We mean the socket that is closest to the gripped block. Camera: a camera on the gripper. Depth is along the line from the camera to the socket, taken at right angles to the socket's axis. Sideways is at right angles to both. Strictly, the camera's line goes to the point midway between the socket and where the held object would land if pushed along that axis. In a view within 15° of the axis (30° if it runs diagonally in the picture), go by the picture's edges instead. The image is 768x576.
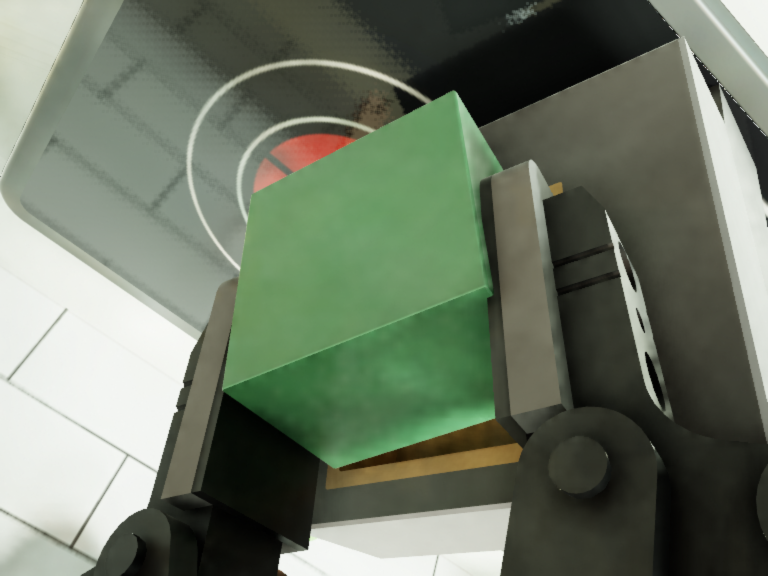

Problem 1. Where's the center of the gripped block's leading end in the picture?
(433, 329)
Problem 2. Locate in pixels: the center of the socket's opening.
(443, 336)
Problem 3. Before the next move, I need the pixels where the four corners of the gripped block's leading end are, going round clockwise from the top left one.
(338, 283), (524, 203), (569, 396), (334, 470)
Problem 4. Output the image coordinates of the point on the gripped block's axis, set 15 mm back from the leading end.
(385, 276)
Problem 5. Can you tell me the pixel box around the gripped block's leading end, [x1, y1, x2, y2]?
[334, 203, 569, 470]
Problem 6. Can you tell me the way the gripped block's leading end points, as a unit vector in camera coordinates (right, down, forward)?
[0.51, 0.56, 0.65]
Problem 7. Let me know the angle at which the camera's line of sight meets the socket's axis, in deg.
42
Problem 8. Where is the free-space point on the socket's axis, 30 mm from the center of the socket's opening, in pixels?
(325, 248)
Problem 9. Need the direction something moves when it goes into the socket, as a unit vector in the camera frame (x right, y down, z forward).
[0.60, 0.45, 0.66]
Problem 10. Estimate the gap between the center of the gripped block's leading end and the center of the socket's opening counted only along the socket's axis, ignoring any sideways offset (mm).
5.1
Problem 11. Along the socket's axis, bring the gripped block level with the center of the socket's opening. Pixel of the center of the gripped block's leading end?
(451, 342)
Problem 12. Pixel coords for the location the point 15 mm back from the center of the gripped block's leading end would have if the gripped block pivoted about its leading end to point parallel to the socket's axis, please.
(376, 287)
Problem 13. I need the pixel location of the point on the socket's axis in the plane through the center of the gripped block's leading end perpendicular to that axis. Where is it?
(425, 323)
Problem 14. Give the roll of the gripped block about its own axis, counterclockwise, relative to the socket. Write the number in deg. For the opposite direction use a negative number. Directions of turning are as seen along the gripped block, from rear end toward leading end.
+10
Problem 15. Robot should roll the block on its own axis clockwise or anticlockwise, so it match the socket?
clockwise
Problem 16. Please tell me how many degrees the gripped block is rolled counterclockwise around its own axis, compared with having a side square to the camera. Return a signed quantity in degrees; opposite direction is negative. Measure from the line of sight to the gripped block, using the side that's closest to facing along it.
-28
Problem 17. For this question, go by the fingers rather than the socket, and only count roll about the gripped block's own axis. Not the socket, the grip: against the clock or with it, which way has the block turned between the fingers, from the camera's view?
against
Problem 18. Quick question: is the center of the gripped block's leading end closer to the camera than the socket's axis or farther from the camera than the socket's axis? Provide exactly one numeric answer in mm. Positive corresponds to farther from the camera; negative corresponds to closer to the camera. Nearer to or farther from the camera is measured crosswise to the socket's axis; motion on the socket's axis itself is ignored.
-2.3
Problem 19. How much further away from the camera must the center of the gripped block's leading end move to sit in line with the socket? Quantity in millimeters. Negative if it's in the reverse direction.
+2.3
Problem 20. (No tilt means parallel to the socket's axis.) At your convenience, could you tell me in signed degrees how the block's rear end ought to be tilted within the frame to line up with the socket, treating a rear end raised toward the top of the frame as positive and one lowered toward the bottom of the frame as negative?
-8°
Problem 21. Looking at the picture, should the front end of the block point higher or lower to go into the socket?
higher
